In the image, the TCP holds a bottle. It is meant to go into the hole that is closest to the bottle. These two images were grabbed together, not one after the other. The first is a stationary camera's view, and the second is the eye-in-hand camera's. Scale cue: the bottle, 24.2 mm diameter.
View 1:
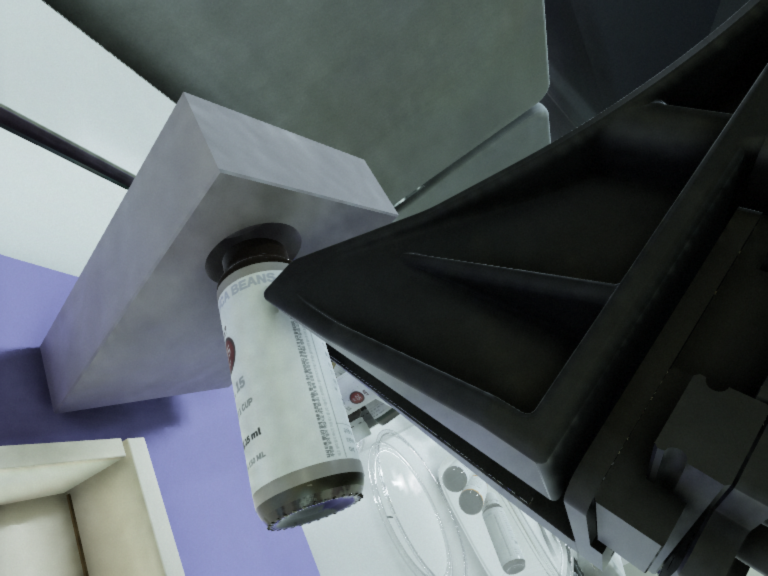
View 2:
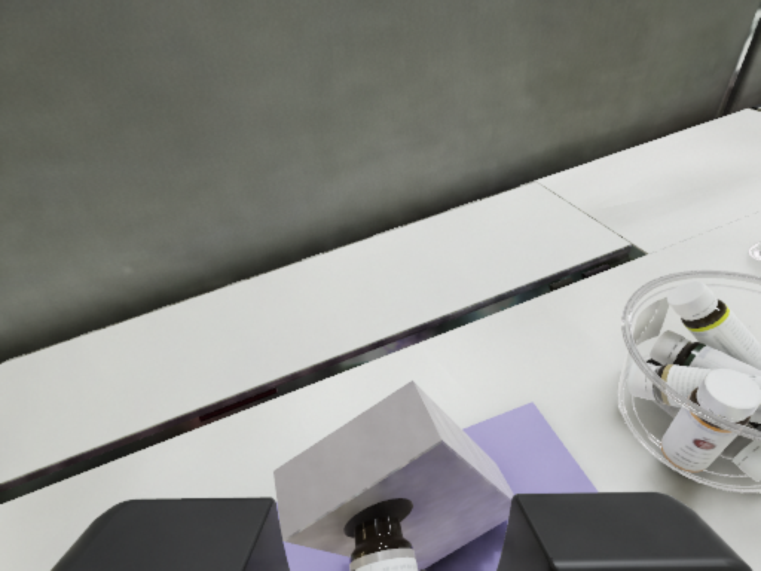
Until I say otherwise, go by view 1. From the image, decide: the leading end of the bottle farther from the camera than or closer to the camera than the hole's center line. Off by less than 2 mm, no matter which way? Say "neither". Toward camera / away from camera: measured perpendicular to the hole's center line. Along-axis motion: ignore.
neither
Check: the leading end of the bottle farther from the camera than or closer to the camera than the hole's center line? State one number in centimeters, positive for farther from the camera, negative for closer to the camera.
-0.2
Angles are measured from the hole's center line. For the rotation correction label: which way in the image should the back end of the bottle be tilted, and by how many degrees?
Right, 8°
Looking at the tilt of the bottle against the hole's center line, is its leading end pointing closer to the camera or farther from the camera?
farther
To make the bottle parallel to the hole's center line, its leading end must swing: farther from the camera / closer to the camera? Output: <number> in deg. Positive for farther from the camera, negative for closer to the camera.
-6
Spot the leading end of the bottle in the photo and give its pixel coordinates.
[255, 259]
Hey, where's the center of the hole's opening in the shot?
[255, 255]
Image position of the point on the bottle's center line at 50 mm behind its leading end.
[295, 423]
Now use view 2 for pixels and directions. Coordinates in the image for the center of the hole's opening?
[379, 518]
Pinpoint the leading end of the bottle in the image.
[376, 525]
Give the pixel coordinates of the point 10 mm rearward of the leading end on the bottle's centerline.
[381, 555]
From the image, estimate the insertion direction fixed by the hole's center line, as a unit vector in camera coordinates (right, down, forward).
[-0.32, -0.59, 0.74]
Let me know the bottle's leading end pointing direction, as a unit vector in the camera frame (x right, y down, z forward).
[-0.18, -0.70, 0.69]
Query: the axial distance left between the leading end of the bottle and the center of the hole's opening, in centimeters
0.2 cm
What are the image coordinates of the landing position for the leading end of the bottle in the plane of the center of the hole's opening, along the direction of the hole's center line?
[375, 520]
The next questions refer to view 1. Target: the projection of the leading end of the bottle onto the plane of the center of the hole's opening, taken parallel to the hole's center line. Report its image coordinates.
[252, 253]
